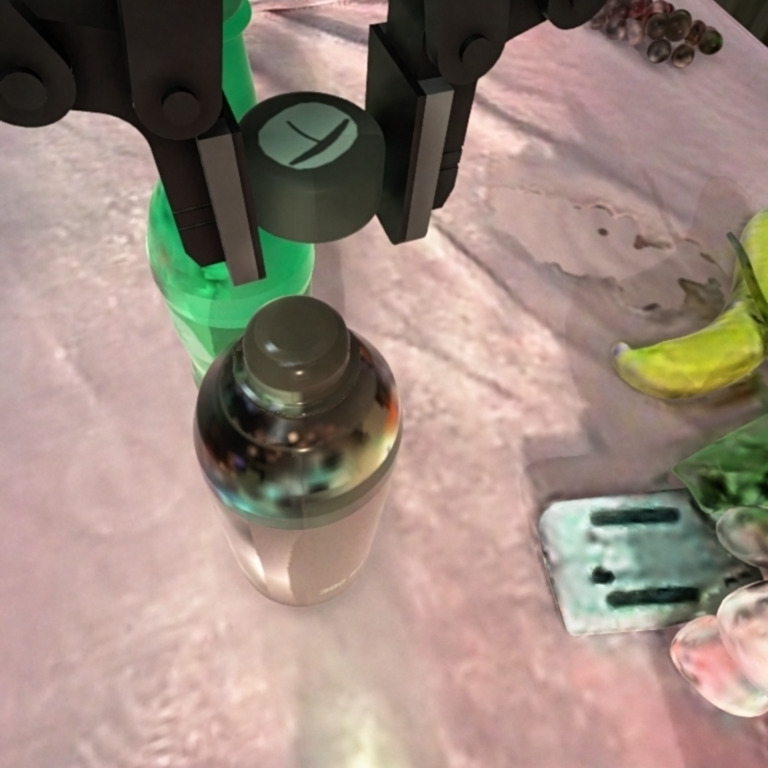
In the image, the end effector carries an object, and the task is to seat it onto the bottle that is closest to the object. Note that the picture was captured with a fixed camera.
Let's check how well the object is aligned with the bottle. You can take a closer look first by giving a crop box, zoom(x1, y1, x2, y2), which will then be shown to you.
zoom(150, 90, 470, 410)
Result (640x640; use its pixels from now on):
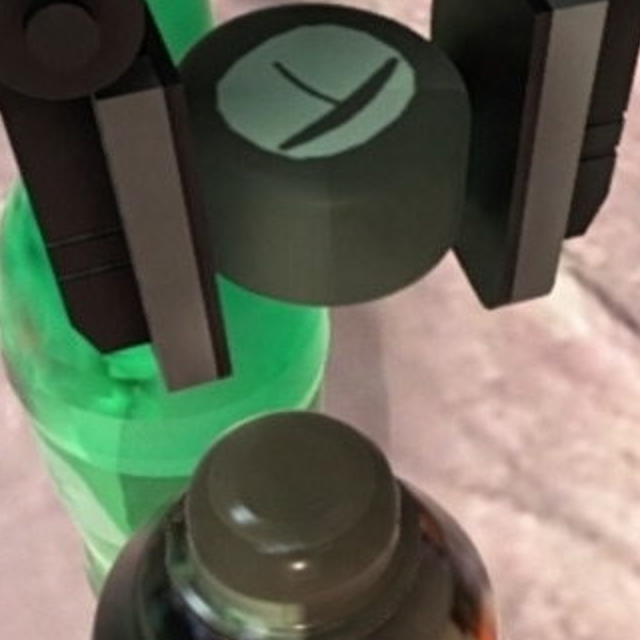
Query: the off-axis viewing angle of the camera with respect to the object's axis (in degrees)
47°
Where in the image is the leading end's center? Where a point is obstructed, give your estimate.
[321, 212]
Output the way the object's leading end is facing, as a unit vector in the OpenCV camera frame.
[-0.07, 0.50, 0.86]
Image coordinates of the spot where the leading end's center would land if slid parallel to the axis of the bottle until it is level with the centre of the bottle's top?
[329, 383]
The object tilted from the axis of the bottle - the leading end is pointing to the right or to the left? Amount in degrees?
0°
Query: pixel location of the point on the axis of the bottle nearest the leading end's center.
[276, 310]
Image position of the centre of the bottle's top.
[291, 474]
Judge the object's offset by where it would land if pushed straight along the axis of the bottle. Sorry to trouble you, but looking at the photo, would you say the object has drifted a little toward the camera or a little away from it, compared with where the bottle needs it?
away
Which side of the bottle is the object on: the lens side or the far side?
the far side
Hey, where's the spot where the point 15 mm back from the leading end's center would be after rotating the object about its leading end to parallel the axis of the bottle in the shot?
[316, 90]
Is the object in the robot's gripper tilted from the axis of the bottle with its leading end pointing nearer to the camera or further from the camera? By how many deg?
further, 1°
